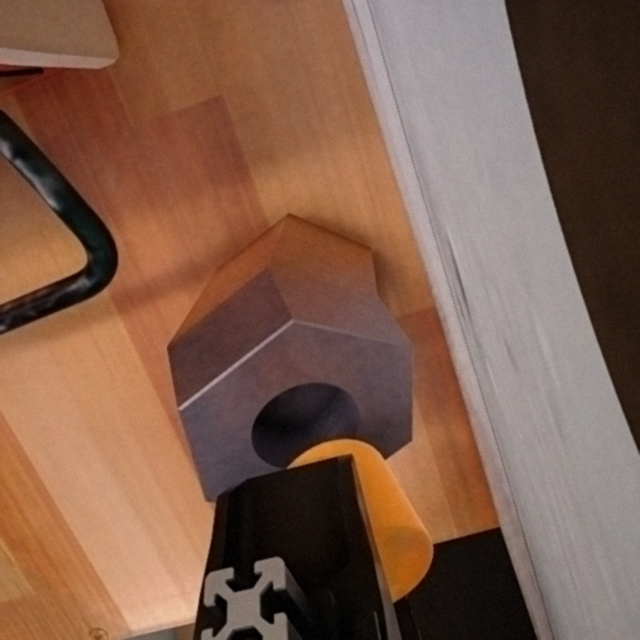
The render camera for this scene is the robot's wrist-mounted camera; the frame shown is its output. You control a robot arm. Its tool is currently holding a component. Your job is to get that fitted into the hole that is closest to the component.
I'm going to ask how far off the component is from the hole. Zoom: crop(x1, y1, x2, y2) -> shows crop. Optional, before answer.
crop(130, 310, 380, 560)
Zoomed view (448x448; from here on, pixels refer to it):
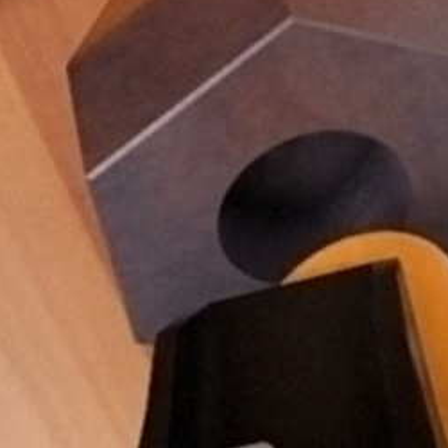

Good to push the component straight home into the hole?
No. Swing the component's tail end 3° left, pivoting on its leading end. Shift the component 2.8 mm to the near side. Then push it straight in.

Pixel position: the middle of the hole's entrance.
(317, 210)

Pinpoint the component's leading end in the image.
(358, 307)

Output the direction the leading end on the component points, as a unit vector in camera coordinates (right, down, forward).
[-0.34, -0.53, 0.78]

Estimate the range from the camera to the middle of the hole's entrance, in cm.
15.1 cm

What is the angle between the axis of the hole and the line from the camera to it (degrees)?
47°

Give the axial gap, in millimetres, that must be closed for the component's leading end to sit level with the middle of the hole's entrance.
15.2 mm

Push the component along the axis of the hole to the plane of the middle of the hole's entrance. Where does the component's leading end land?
(324, 223)

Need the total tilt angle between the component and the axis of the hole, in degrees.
3°
